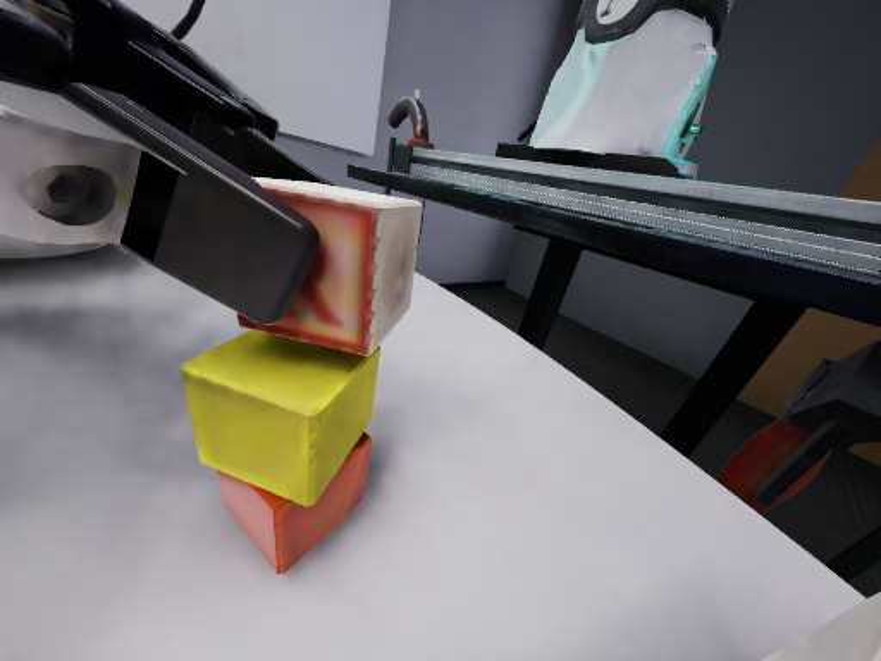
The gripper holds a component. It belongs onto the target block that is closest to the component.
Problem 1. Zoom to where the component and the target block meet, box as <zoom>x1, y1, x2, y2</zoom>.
<zoom>80, 90, 500, 510</zoom>
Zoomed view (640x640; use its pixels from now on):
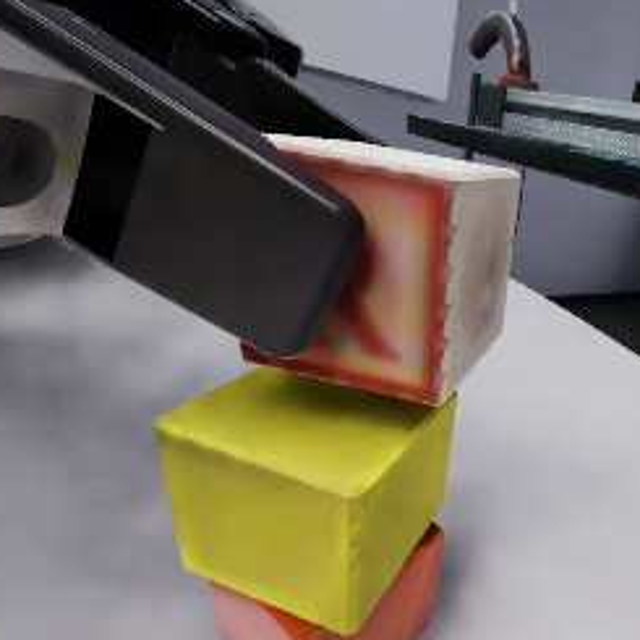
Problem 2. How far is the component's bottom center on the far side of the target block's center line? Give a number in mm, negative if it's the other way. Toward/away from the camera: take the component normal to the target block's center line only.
+5.5
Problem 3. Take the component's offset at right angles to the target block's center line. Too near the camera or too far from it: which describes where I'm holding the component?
Too far from it.
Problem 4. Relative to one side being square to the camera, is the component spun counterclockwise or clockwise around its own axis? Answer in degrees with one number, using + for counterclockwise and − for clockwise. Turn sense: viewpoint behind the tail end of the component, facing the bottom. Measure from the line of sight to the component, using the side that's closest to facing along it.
-27
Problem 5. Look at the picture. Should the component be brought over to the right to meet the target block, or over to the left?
left
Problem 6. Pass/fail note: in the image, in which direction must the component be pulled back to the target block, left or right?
Left
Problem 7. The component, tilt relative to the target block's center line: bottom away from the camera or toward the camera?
toward
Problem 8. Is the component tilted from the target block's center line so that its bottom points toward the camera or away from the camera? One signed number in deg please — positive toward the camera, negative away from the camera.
+2
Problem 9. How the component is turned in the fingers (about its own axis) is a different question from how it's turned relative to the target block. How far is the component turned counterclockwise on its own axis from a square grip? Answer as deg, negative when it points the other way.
-7
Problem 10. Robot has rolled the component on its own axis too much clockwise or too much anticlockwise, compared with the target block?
anticlockwise
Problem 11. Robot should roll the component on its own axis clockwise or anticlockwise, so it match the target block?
clockwise
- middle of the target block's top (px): [328, 399]
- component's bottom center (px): [391, 346]
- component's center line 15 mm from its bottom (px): [391, 254]
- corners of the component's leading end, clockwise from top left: [235, 362], [355, 303], [503, 335], [443, 411]
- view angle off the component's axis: 66°
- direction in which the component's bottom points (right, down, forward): [-0.15, 0.89, 0.42]
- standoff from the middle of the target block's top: 6.6 mm
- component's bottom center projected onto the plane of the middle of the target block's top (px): [389, 381]
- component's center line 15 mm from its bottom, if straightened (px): [396, 255]
